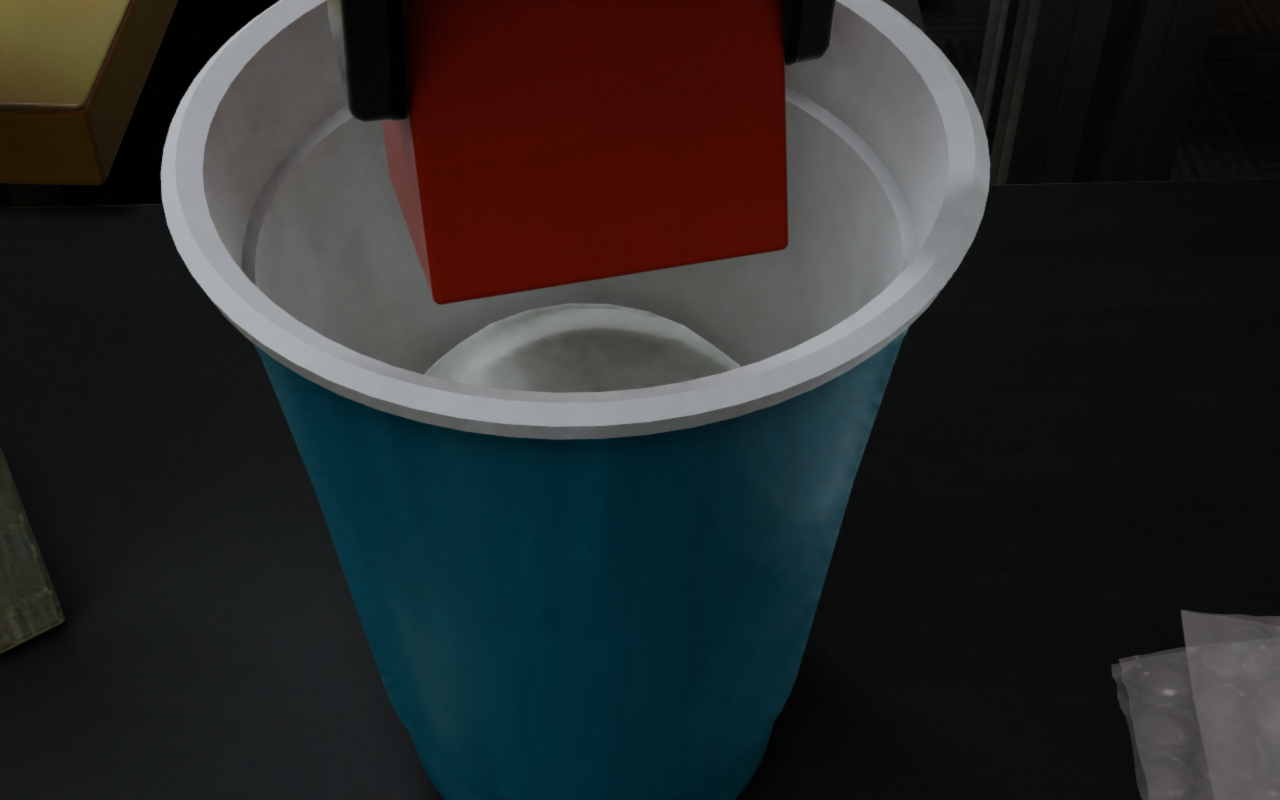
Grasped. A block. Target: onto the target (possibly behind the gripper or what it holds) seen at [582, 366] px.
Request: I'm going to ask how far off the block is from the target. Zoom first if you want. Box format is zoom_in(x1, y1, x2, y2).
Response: zoom_in(240, 0, 890, 650)
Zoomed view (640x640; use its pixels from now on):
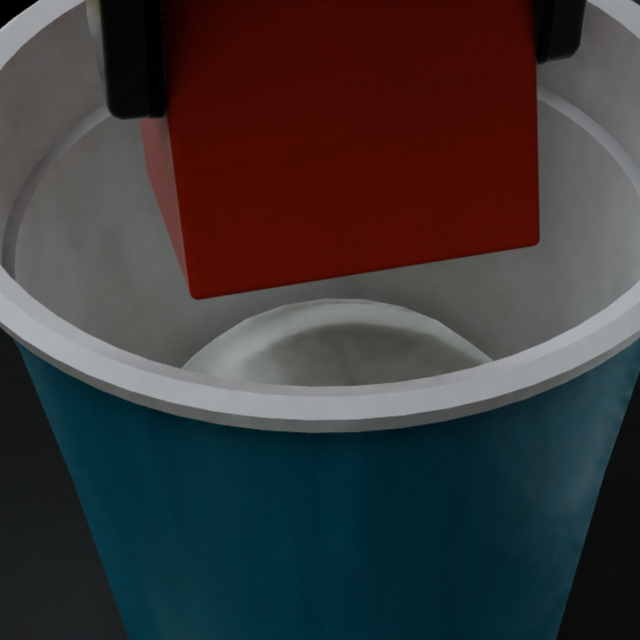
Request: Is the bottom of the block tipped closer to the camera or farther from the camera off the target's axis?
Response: Closer
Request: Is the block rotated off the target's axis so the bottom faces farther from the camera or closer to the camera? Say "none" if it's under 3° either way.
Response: Closer
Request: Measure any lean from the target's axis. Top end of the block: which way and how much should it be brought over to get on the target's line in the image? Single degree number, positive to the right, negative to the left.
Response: 3°
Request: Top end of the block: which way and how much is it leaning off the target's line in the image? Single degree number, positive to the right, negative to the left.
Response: -3°
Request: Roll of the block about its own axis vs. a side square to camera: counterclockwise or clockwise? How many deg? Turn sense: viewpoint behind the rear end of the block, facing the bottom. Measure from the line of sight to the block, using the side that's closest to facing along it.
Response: 11° counterclockwise
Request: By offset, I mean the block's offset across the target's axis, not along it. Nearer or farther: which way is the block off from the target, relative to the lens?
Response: Farther
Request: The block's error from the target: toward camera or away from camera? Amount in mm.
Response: Away from camera, 1.6 mm.
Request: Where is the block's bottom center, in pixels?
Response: [331, 210]
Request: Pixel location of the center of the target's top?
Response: [337, 360]
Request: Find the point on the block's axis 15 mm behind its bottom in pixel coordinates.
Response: [322, 101]
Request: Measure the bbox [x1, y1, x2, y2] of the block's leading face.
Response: [147, 133, 542, 304]
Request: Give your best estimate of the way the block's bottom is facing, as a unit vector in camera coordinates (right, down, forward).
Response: [0.06, 0.88, 0.48]
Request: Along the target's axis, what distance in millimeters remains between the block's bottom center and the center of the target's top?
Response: 26.2 mm
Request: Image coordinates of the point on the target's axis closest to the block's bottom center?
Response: [333, 217]
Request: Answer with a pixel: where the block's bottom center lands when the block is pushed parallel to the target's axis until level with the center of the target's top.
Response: [335, 353]
